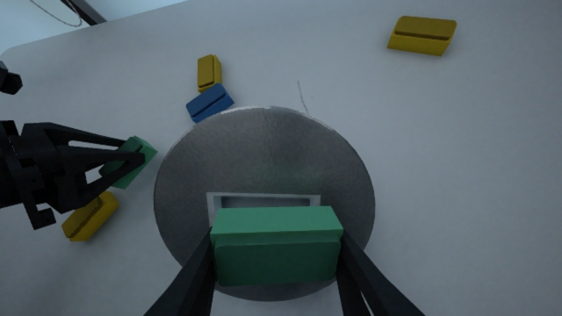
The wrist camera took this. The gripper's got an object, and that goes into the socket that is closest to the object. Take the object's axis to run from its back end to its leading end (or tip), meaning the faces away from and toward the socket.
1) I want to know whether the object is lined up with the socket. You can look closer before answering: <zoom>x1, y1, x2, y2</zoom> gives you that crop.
<zoom>130, 56, 390, 316</zoom>
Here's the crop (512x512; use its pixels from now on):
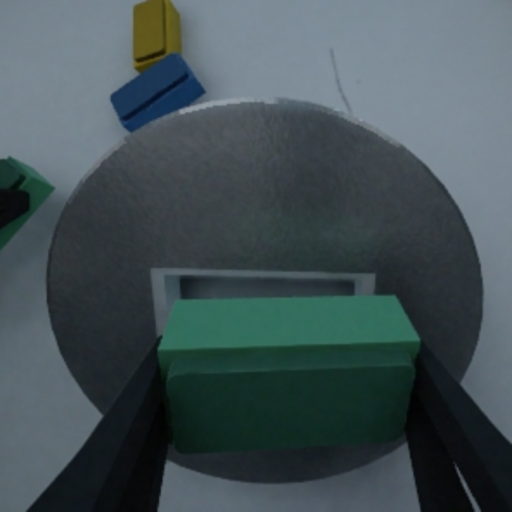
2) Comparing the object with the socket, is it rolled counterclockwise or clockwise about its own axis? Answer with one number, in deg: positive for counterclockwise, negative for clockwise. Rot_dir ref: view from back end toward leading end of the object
-1
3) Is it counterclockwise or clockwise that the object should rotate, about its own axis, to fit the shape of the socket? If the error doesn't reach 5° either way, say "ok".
ok
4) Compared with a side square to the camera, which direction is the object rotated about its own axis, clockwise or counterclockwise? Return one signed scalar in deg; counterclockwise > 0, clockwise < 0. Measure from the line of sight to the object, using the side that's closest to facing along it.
-6
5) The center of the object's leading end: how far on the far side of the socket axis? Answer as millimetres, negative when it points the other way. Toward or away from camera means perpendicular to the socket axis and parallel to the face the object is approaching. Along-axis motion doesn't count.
-7.2
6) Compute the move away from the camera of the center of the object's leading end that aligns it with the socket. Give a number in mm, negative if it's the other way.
7.2
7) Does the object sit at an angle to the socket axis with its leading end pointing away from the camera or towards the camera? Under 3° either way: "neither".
Towards
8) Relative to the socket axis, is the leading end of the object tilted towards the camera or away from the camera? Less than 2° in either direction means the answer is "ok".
Towards
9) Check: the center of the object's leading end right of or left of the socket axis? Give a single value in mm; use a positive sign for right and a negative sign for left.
8.6
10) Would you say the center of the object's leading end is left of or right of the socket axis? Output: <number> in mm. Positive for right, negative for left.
8.6
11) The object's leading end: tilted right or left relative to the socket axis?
Left
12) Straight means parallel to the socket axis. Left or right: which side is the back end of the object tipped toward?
Right
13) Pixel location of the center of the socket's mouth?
[262, 322]
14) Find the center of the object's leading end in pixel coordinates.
[287, 340]
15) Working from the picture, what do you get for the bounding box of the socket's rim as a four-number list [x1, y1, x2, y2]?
[163, 274, 362, 367]
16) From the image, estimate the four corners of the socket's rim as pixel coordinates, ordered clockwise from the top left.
[163, 274], [362, 279], [355, 367], [171, 362]
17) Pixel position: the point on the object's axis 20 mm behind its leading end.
[292, 397]
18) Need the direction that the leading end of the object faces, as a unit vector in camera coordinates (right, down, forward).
[-0.09, -0.36, 0.93]
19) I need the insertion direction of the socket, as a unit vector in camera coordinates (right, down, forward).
[0.02, -0.28, 0.96]
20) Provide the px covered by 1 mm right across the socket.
2.8
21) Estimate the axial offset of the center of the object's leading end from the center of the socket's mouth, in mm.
18.0 mm
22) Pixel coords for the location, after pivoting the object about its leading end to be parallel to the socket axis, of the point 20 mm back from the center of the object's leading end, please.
[283, 391]
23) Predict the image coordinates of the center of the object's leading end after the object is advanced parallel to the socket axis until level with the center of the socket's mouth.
[289, 307]
